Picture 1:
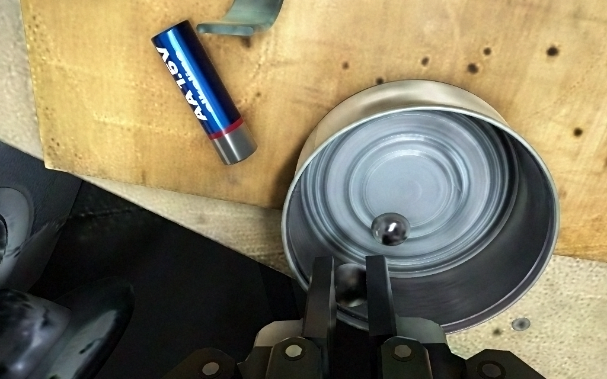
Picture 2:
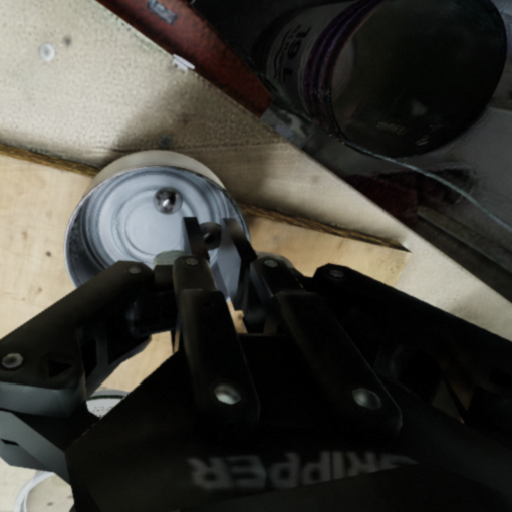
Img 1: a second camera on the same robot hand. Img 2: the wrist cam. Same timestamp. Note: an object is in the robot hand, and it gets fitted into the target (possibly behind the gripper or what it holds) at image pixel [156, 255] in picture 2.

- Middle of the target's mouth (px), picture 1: [415, 236]
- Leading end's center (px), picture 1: [350, 283]
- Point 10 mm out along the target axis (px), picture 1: [419, 253]
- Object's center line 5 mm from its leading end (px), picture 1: [350, 290]
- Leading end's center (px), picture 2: [207, 234]
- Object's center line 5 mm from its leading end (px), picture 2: [209, 242]
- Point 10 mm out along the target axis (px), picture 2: [157, 266]
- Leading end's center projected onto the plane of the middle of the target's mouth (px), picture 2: [205, 229]
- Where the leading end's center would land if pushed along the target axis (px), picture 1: [350, 273]
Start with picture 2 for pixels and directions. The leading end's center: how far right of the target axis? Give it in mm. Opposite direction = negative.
23.9
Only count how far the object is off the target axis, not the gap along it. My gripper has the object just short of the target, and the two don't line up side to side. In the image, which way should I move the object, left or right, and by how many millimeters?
Left, 23.9 mm
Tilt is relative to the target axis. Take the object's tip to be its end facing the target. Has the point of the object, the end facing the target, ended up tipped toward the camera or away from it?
Toward the camera
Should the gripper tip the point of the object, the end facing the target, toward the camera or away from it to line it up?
Away from it
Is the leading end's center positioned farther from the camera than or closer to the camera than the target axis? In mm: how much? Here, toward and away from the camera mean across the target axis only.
8.8 mm closer
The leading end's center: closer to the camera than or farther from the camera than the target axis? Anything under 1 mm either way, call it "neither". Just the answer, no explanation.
Closer
